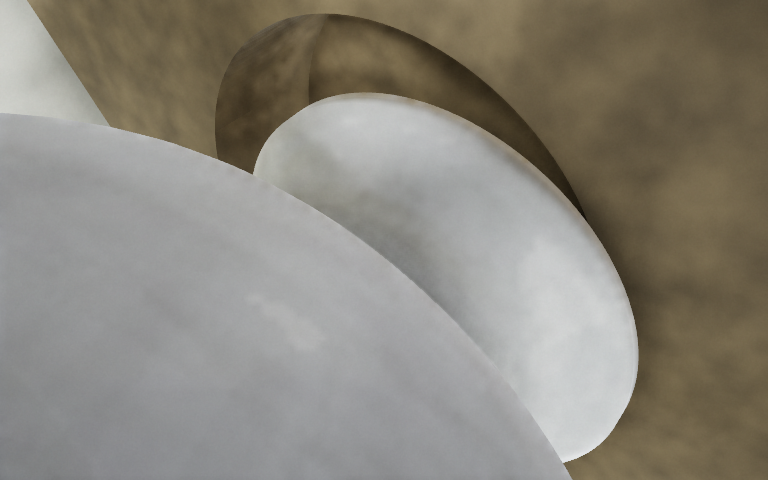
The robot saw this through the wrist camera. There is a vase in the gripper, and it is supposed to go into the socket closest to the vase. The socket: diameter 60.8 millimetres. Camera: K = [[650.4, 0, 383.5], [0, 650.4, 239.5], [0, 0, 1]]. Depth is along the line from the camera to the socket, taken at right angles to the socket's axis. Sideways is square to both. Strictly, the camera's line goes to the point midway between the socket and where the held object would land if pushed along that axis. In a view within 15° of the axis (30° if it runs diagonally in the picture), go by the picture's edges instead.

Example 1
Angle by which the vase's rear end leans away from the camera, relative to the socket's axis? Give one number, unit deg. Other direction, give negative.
0
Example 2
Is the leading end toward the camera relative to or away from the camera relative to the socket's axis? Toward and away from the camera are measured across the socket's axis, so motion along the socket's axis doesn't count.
Toward
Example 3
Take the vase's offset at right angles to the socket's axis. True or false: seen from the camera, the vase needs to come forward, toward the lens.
False
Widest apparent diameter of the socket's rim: 477 px
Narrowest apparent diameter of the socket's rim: 296 px
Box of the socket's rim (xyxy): [215, 14, 604, 418]
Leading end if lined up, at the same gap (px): (334, 288)
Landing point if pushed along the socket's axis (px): (468, 244)
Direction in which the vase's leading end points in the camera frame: [0.57, -0.55, 0.61]
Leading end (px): (423, 293)
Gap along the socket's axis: 10 mm
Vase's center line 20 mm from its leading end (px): (302, 428)
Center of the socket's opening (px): (380, 245)
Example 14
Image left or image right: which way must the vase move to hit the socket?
Image left
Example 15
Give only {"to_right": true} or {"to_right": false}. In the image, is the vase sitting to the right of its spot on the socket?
{"to_right": true}
